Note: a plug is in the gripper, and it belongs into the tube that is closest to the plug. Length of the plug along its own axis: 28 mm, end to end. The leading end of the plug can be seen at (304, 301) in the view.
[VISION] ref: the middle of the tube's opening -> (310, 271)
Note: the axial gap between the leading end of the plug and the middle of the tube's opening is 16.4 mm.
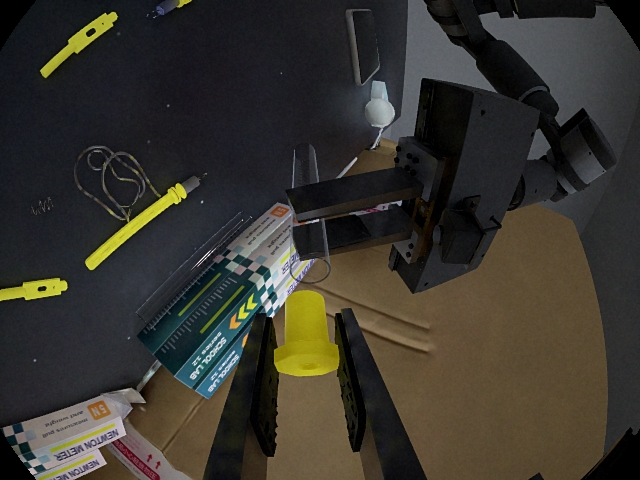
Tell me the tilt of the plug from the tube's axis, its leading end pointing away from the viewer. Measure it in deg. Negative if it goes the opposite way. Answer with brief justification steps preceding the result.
Leading end at (304, 301)
20 mm back along its center line: (307, 345)
If it were straight, that would be at (306, 344)
The difference has a component of 0.6 px away from the viewer
At about 1.14 px/mm, that's 0.6 / 1.14 = 0.5 mm
Its tail end leans asin(0.5 / 20) = 1° that way, so its leading end points toward the viewer
=> -1
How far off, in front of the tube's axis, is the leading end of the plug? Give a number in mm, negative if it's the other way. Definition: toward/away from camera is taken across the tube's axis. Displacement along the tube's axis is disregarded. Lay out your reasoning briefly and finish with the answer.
Leading end at (304, 301), tube at (310, 271)
Gap along the axis ≈ 16.4 mm
Pushed straight in, it lands at (303, 271)
Its miss has a component of 0.1 px away from the viewer
Scale that way ≈ 1.47 px/mm
Offset = 0.1 / 1.47 = 0.1 mm
=> -0.1
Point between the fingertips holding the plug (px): (305, 339)
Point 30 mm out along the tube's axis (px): (313, 329)
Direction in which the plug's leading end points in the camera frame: [-0.08, -0.68, 0.73]
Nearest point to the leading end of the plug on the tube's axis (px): (311, 300)
